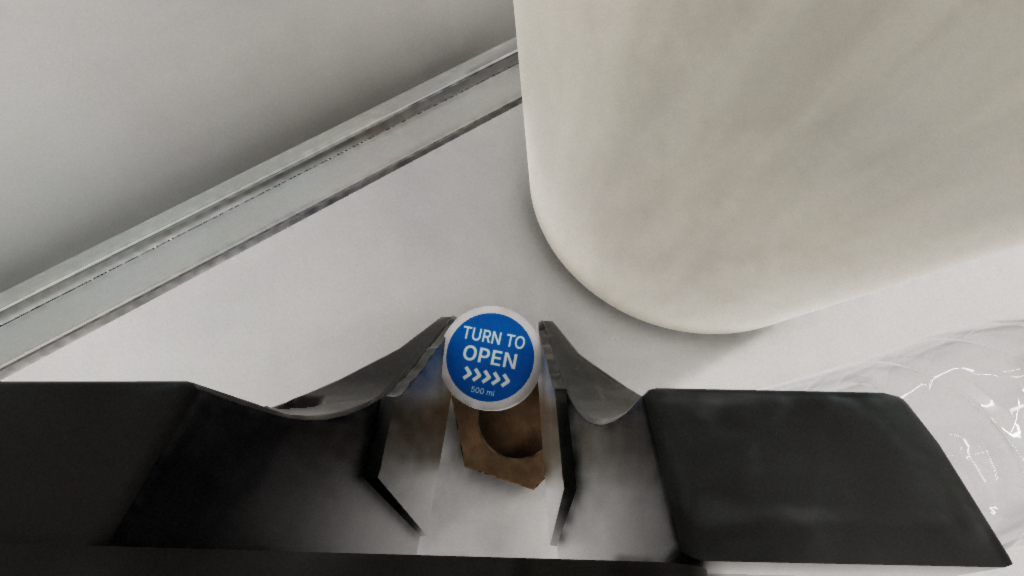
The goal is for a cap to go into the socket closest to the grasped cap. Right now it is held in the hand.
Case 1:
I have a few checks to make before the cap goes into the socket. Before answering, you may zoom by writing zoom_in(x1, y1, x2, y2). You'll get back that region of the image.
zoom_in(400, 240, 670, 510)
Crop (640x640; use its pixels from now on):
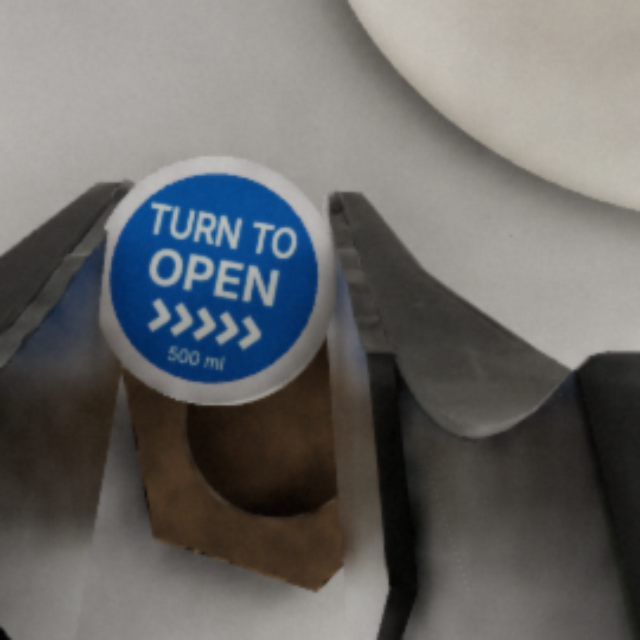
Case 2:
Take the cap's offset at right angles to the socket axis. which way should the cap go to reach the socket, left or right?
right
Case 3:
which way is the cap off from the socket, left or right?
left
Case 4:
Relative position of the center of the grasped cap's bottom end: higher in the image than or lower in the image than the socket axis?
Higher
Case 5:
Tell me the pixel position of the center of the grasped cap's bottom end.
(223, 290)
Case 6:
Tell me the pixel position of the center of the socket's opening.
(276, 416)
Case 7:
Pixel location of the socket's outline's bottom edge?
(277, 521)
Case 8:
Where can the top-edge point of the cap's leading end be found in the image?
(224, 181)
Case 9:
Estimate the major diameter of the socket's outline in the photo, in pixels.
203
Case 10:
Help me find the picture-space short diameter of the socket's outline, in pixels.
194
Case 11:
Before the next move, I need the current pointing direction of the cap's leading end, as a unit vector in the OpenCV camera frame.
[0.03, 0.26, 0.96]
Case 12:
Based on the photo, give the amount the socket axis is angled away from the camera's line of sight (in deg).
2
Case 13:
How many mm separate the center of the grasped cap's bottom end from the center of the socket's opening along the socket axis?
Hard to tell when looking along the axis: roughly 24 to 42 mm. A look from the side would help.
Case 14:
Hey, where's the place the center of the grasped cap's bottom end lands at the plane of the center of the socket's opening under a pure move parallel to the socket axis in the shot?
(236, 321)
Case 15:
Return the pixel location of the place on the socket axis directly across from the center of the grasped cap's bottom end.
(272, 406)
